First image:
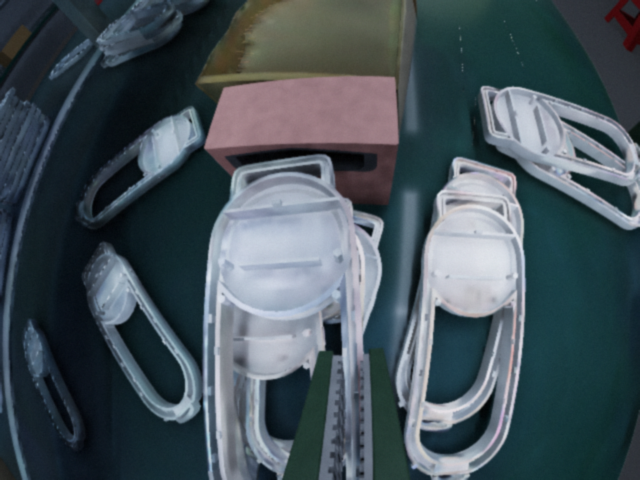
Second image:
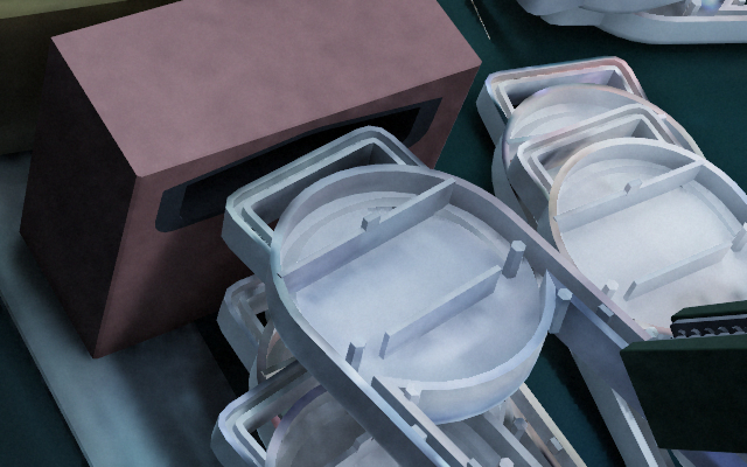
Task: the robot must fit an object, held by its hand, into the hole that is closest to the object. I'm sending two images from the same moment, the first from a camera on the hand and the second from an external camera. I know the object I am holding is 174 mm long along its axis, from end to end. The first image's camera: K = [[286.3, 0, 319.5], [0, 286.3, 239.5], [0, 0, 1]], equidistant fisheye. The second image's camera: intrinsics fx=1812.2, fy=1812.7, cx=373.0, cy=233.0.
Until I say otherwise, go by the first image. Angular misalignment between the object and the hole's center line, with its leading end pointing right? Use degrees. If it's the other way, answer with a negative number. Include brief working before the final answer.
Leading end at x=283, y=165
50 mm back along its center line: x=280, y=265
If it were straight, that would be at x=268, y=268
The difference has a component of 11.3 px right
At about 2.35 px/mm, that's 11.3 / 2.35 = 4.8 mm
Its tail end leans asin(4.8 / 50) = 6° that way, so its leading end points left
Answer: -6
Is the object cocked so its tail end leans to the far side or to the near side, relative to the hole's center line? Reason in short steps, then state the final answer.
If it were straight, the object would be seen about 63° from end-on
It's seen about 54° from end-on
Its tail end leans 63 - 54 = 9° to the near side, so its leading end points to the far side
Answer: Near side
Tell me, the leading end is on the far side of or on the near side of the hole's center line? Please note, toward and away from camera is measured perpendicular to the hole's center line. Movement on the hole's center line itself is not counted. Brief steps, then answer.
The first image: leading end at x=283, y=165, hole at x=298, y=160
The second image: leading end at x=294, y=174, hole at x=302, y=159
Let g be the gap along the axis, d the offset away from the first image's camera, and s the offset to the right in the first image
s ≈ -6.9 mm
In the first image it looks 3.6 mm out along the axis: 0.88 g + 0.48 d + 0.01 s = 3.6
In the second image it looks -3.5 mm across the axis (right is positive): -0.76 d + 0.65 s = -3.5
Solving: g = 4.9 mm, d = -1.3 mm
Answer: Near side
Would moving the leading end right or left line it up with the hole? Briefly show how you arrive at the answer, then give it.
Leading end at x=283, y=165, hole at x=298, y=160
Gap along the axis ≈ 5.0 mm
Pushed straight in, it lands at x=284, y=156
Its miss has a component of 14.0 px left
Scale that way ≈ 2.02 px/mm
Offset = 14.0 / 2.02 = 6.9 mm
Answer: Right
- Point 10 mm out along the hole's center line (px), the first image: x=295, y=177
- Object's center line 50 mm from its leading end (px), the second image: x=440, y=315
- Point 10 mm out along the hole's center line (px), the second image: x=324, y=191
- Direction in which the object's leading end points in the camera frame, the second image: [-0.66, -0.63, 0.42]
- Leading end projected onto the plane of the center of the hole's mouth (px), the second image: x=283, y=158
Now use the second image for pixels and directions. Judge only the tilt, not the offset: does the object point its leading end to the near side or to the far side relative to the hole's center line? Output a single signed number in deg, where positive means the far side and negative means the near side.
2
